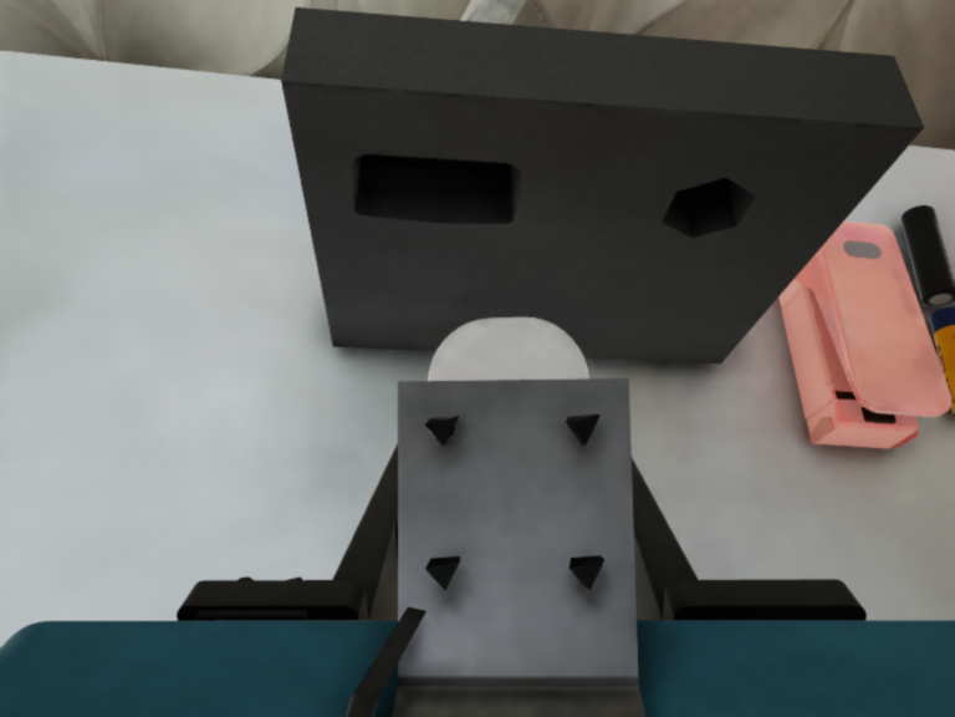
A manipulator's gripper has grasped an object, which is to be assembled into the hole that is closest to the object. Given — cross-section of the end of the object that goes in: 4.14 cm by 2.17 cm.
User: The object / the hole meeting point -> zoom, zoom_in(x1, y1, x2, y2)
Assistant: zoom_in(280, 0, 730, 450)
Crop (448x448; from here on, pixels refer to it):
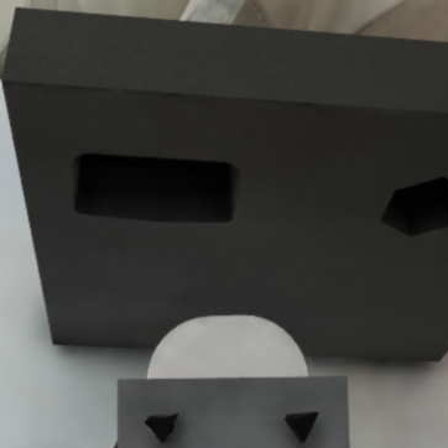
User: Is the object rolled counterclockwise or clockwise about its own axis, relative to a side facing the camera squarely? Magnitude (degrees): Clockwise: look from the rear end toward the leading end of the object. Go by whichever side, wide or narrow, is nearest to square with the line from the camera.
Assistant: 1.9° counterclockwise
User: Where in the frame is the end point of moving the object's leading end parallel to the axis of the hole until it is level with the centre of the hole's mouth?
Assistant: (224, 225)
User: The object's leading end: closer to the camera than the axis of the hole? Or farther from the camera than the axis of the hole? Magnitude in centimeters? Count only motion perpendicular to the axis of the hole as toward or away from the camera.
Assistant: 1.43 cm farther
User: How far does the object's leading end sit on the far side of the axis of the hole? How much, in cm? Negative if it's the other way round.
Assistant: 1.43
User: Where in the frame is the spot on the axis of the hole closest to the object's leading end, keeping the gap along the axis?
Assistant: (151, 292)
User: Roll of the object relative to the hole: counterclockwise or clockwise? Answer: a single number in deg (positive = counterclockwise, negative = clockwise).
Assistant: 9.8
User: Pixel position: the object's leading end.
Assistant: (226, 322)
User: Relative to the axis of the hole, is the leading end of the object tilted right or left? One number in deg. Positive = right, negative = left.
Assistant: -1.1
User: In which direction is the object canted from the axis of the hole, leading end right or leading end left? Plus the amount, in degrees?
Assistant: 1.1° left
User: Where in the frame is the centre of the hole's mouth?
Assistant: (155, 191)
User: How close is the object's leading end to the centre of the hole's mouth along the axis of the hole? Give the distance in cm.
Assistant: 3.32 cm
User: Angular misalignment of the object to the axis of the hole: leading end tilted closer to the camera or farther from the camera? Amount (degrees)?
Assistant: 15.4° closer
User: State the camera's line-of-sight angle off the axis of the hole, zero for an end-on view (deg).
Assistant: 48.6
